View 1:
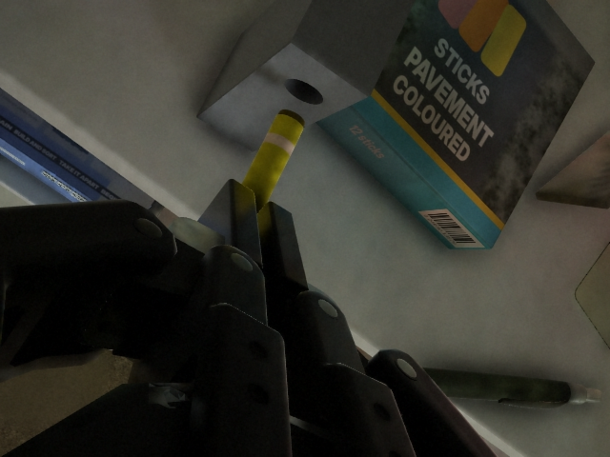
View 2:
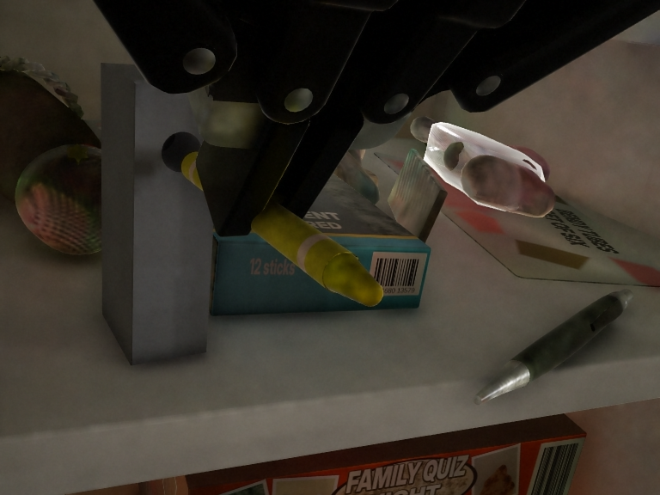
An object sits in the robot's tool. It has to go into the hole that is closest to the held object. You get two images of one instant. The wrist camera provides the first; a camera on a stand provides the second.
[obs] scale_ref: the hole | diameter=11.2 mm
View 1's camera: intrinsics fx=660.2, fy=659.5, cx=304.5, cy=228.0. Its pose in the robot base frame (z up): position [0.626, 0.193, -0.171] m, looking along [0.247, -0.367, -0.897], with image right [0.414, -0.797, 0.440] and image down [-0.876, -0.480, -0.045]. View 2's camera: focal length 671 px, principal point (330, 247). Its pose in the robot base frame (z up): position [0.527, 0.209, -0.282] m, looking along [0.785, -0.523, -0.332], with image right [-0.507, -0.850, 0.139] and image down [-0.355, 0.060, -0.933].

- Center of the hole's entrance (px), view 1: (303, 91)
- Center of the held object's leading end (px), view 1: (292, 116)
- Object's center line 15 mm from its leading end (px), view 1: (268, 165)
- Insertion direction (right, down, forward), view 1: [0.41, -0.88, 0.25]
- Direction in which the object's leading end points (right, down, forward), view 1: [0.41, -0.88, 0.25]
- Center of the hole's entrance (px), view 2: (181, 152)
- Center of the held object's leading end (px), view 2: (193, 164)
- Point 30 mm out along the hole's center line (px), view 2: (224, 183)
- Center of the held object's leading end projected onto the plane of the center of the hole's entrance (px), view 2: (184, 158)
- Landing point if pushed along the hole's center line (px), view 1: (303, 95)

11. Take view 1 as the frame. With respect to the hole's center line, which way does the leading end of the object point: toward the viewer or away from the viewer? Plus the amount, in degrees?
0 degrees

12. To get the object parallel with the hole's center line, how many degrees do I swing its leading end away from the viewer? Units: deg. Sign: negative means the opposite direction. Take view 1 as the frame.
0

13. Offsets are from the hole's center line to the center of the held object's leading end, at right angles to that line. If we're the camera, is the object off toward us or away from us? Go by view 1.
away from us

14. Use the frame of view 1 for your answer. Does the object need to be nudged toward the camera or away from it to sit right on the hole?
Toward it

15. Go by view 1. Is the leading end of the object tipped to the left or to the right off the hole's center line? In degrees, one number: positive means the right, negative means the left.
0

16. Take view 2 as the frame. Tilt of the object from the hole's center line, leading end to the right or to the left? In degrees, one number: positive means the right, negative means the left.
0

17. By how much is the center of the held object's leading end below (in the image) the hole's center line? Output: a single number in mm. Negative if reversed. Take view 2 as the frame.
+1.7

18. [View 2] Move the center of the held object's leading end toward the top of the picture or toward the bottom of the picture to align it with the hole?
Up
